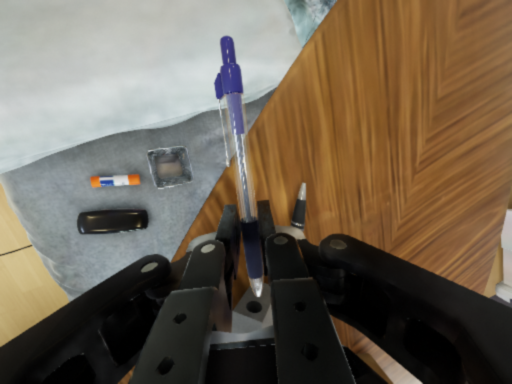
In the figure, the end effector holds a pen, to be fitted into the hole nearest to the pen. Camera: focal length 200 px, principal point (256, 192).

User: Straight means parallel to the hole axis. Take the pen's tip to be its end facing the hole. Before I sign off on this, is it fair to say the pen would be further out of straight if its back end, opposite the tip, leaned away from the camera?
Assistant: No
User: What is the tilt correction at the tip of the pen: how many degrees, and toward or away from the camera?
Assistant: 10.4° toward the camera
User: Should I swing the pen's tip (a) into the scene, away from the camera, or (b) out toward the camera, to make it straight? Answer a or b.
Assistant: b
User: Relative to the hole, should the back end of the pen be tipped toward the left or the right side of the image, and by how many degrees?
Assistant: Toward the right side, 9.9 degrees
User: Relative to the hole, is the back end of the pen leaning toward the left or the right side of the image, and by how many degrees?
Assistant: Toward the left side, 9.9 degrees
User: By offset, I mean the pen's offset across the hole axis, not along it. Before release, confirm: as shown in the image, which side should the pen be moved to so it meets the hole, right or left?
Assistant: Left
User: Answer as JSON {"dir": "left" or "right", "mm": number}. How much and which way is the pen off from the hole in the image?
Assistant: {"dir": "right", "mm": 2.0}
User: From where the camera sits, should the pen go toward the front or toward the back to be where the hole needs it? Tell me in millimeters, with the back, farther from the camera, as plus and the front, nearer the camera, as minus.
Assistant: +2.5 mm
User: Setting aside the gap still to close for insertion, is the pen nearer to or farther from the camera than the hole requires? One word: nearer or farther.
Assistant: nearer
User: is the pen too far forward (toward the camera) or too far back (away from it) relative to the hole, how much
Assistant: too far forward, 2.5 mm
